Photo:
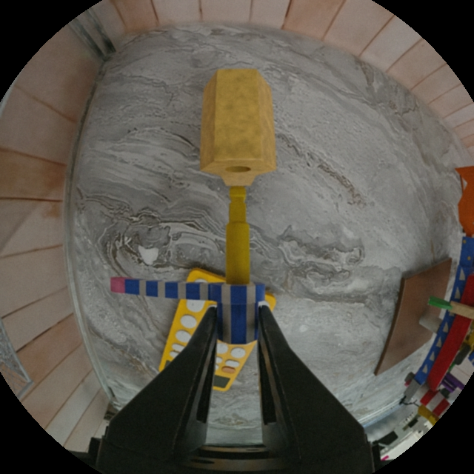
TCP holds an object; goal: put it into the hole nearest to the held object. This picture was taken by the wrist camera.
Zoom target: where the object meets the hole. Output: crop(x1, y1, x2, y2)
crop(140, 150, 270, 280)
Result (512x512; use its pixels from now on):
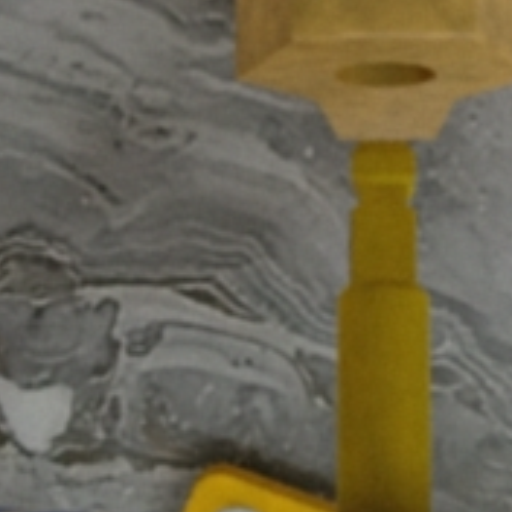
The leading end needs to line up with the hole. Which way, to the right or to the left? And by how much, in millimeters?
0 mm
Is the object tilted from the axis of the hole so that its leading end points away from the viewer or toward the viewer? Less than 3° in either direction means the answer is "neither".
Away
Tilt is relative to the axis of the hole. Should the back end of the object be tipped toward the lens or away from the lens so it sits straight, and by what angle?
Away from the lens, 16°
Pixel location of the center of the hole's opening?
(385, 75)
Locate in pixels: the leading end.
(383, 148)
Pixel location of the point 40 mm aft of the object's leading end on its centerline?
(383, 444)
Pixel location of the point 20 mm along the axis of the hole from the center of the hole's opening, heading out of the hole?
(386, 213)
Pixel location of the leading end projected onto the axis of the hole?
(385, 151)
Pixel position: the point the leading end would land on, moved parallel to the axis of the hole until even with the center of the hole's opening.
(382, 70)
